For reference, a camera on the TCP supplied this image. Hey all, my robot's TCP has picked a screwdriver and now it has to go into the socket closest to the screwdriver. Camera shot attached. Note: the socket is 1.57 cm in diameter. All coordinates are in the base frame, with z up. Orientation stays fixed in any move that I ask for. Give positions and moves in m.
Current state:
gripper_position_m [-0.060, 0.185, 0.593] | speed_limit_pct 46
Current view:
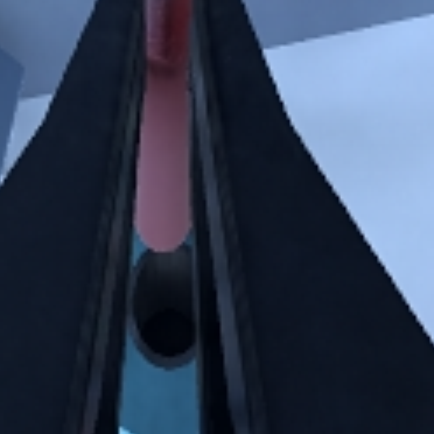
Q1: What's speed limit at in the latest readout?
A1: 46%
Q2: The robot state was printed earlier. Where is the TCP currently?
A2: [-0.060, 0.185, 0.593]
